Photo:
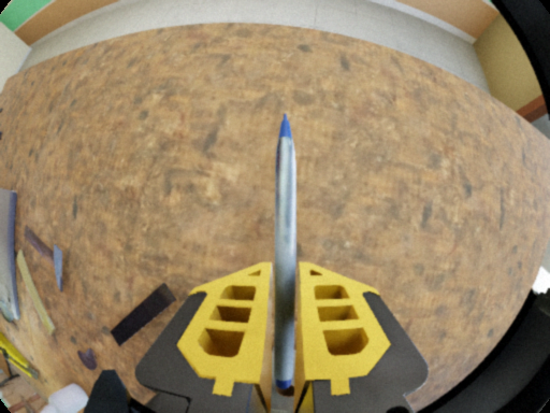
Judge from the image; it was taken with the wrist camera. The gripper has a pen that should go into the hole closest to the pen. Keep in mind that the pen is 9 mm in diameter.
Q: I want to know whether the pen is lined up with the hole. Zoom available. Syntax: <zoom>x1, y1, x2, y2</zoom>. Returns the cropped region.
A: <zoom>230, 303, 340, 413</zoom>
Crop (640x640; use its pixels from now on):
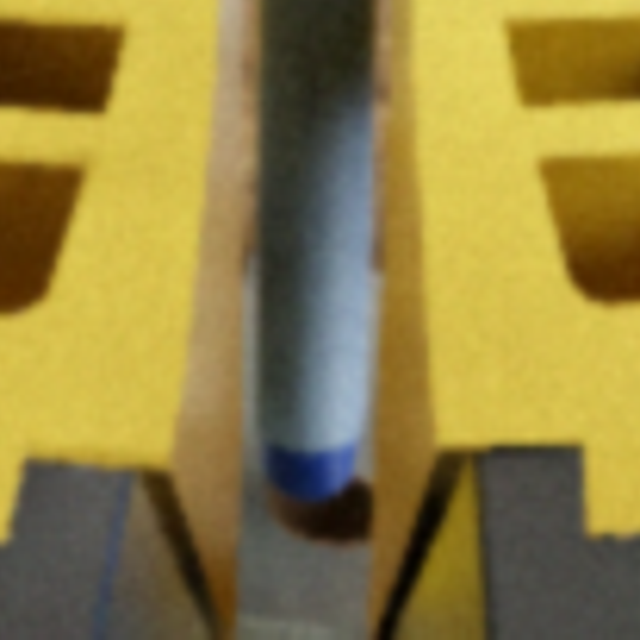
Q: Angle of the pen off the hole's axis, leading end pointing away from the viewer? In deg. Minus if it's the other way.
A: +3
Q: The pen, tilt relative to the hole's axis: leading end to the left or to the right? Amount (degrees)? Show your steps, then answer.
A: Leading end at x=307, y=480
30 mm back along its center line: x=314, y=200
If it were straight, that would be at x=376, y=200
The difference has a component of 59.7 px to the left
At about 12.55 px/mm, that's 59.7 / 12.55 = 4.8 mm
Its tail end leans asin(4.8 / 30) = 9° that way, so its leading end points to the right
Answer: 9 degrees right
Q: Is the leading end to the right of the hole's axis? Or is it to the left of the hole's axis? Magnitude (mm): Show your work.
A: Leading end at x=307, y=480, hole at x=332, y=507
Gap along the axis ≈ 2.3 mm
Pushed straight in, it lands at x=303, y=498
Its miss has a component of 30.4 px to the left
Scale that way ≈ 11.39 px/mm
Offset = 30.4 / 11.39 = 2.7 mm
Answer: 2.7 mm left
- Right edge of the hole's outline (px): x=391, y=518
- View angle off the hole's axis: 51 degrees
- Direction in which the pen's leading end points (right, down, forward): [0.00, 1.00, -0.07]
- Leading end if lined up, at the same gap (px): x=337, y=489
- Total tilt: 10 degrees
